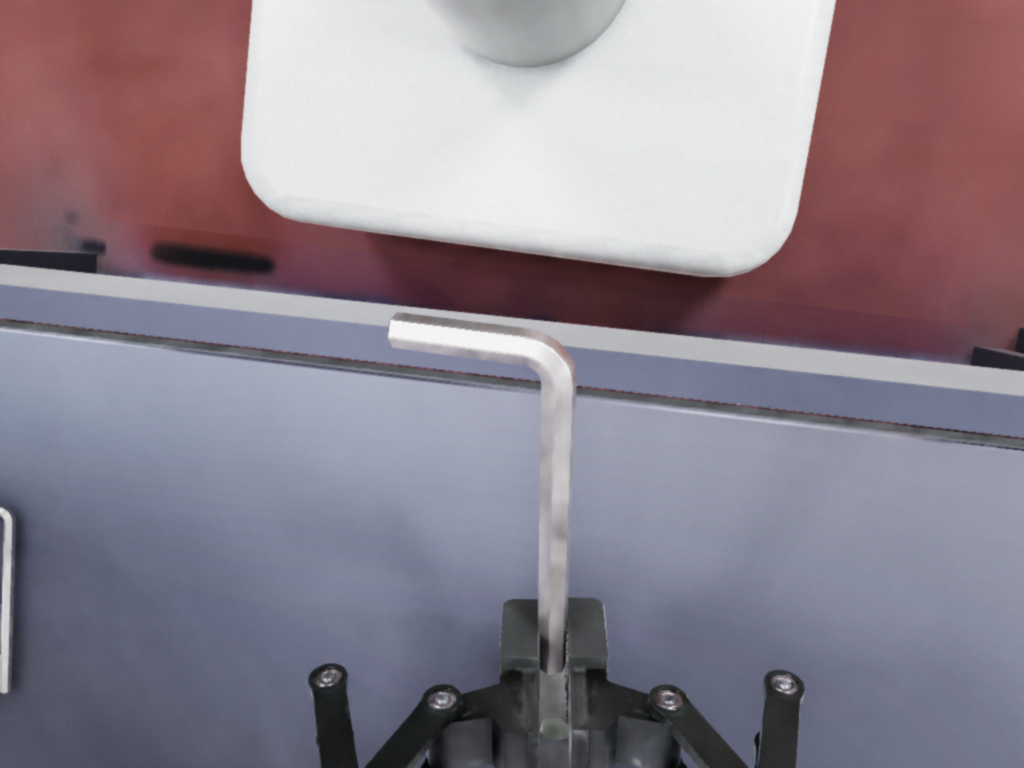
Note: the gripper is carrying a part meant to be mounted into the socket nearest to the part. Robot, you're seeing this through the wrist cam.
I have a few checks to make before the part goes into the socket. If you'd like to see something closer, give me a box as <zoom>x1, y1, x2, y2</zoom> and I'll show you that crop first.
<zoom>350, 428, 690, 768</zoom>
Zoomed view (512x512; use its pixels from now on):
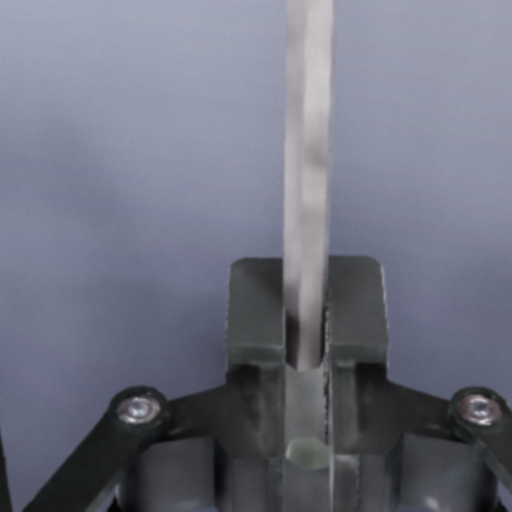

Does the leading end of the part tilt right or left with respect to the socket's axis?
Right

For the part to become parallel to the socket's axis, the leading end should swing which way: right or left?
Left

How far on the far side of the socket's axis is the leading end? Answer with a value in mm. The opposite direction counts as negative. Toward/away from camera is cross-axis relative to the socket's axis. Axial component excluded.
-4.8

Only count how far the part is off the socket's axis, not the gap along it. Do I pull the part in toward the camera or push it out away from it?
Push it out away from the camera, 4.8 mm.

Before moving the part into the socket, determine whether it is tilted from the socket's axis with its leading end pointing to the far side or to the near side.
Far side
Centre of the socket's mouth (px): (308, 453)
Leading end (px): (303, 356)
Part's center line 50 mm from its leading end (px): (310, 75)
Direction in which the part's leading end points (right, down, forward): [0.01, 0.85, 0.53]

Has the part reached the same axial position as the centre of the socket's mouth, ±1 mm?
No
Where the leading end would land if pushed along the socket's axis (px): (291, 475)
